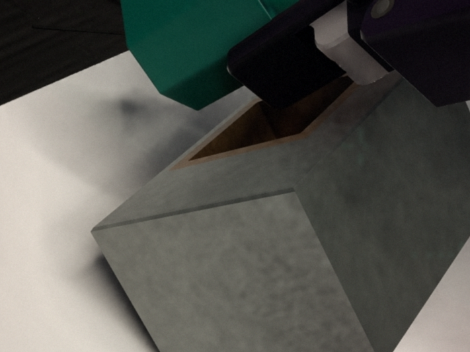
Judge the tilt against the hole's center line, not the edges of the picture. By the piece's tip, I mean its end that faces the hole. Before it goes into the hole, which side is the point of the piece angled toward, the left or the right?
It's angled toward the right.
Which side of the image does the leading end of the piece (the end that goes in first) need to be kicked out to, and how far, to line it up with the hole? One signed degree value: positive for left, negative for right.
7.2°
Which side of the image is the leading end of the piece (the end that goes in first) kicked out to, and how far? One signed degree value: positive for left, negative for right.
-7.2°
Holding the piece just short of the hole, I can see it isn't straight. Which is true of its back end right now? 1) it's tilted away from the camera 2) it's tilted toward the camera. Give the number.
1
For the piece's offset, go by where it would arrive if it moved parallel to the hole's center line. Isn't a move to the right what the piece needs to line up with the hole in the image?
No
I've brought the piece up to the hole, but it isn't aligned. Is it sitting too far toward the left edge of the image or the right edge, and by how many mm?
The right edge, 2 mm
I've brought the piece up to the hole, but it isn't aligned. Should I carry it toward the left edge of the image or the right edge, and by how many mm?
The left edge, 2 mm
